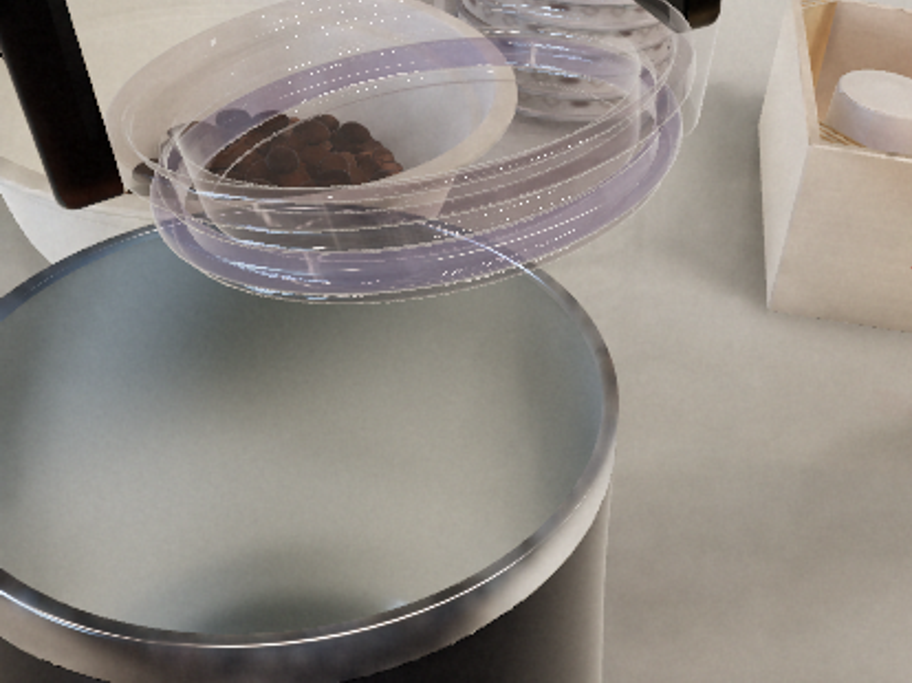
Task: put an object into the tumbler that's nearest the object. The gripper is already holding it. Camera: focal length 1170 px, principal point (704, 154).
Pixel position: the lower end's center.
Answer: (431, 169)
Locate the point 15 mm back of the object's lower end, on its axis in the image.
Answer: (412, 72)
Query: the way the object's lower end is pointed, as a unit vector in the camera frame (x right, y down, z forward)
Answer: [0.06, 0.89, 0.45]
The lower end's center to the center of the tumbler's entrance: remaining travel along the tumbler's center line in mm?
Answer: 11 mm
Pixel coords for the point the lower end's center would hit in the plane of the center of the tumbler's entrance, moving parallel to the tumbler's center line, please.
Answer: (427, 232)
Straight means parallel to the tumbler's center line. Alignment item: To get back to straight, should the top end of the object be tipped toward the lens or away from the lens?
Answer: The top end should be tipped 5° toward the lens.
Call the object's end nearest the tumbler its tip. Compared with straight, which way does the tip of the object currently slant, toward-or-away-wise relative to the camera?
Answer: Toward the camera
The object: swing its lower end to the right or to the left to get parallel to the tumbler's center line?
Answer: Left
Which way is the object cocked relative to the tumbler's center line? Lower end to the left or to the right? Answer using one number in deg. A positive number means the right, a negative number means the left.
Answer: 12
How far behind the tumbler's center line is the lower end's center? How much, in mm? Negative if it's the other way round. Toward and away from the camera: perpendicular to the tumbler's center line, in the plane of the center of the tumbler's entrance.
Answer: 31
